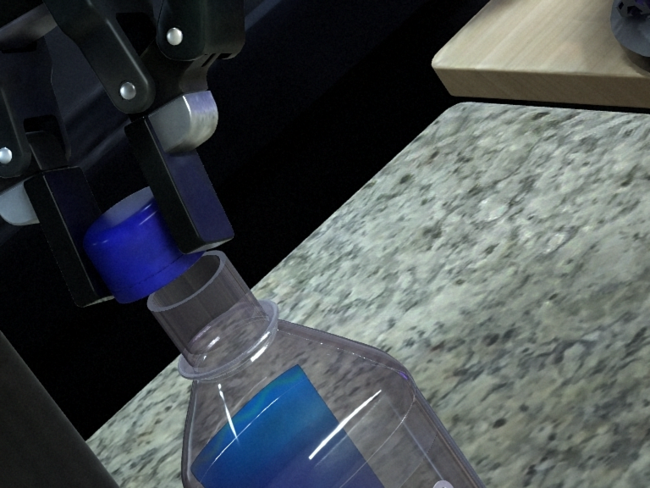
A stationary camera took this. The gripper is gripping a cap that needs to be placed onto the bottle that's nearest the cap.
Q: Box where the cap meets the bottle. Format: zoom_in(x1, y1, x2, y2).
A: zoom_in(90, 160, 260, 330)
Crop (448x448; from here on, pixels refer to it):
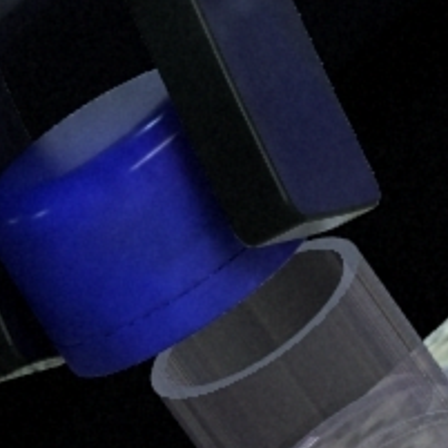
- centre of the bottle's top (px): x=254, y=317
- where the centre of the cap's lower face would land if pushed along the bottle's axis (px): x=227, y=335
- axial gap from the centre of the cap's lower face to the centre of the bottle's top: 6 mm
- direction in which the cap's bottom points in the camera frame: [0.53, 0.80, 0.27]
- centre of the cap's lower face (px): x=195, y=290
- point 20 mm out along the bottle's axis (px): x=147, y=167
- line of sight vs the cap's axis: 76 deg
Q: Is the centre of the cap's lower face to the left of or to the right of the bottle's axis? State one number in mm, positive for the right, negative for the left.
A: -3
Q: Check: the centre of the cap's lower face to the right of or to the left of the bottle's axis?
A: left
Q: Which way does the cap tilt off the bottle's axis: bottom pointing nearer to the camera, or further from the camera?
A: nearer
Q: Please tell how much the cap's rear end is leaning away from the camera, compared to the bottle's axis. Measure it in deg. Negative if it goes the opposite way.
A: 7
